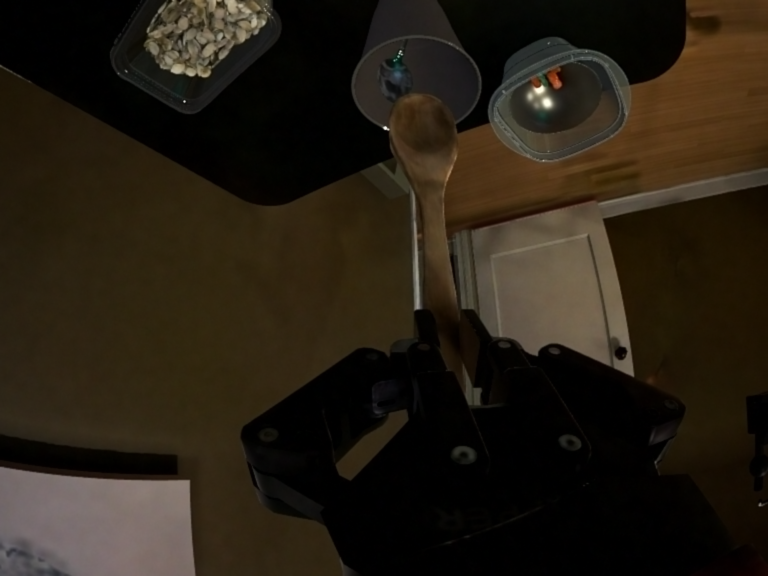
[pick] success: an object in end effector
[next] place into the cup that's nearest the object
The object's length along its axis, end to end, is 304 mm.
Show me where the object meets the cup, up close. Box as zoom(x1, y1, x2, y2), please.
zoom(320, 10, 540, 230)
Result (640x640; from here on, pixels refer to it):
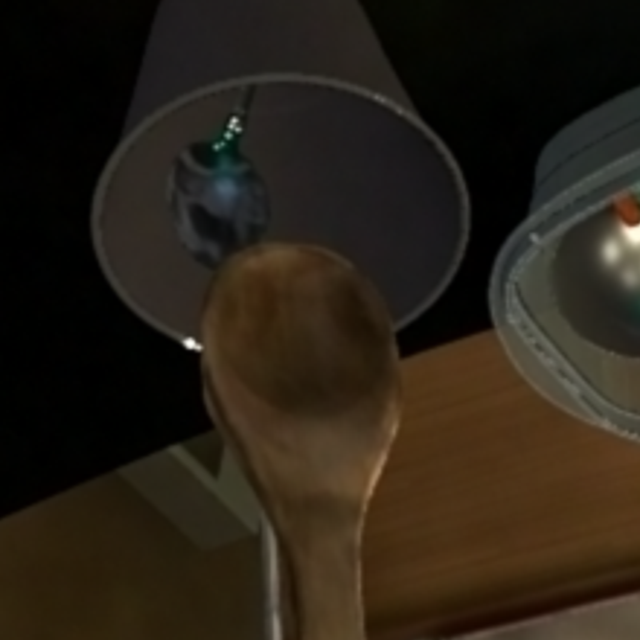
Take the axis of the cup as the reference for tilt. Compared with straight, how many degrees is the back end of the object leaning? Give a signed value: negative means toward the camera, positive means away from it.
-2°
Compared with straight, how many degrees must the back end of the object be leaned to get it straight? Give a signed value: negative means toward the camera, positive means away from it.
+2°
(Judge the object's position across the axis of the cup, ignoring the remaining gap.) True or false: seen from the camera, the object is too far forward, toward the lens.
False
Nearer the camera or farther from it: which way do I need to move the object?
Nearer the camera.
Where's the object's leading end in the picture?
(287,250)
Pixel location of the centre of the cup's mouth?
(282,235)
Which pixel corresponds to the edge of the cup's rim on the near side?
(265,84)
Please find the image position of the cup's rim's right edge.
(464,227)
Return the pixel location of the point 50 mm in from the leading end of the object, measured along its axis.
(303,380)
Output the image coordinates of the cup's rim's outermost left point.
(101,255)
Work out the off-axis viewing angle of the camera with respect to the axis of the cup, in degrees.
38°
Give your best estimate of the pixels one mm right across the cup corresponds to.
3.9
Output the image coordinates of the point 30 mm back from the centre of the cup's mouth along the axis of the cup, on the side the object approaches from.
(289,311)
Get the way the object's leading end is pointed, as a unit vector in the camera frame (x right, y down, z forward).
[-0.01, -0.93, 0.38]
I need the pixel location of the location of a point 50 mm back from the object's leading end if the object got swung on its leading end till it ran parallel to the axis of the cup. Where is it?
(300,385)
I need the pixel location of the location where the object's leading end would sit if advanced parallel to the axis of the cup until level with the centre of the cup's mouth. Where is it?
(287,248)
